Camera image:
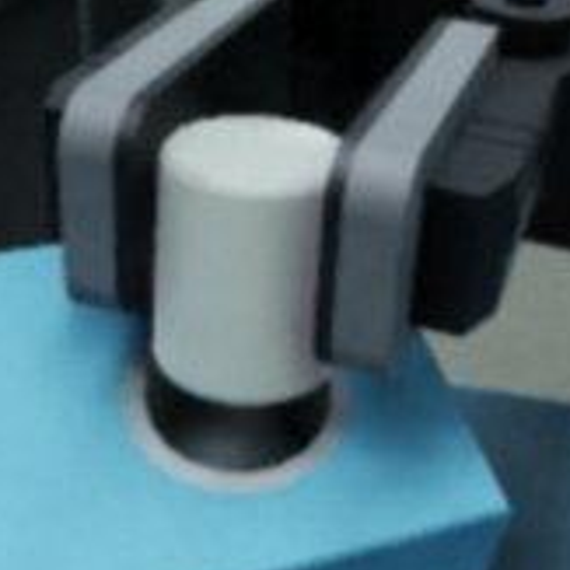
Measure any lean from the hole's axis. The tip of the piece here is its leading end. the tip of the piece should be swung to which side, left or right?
left
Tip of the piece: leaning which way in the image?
Right
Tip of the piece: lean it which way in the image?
Left
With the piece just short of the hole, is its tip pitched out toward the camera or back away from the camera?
Out toward the camera
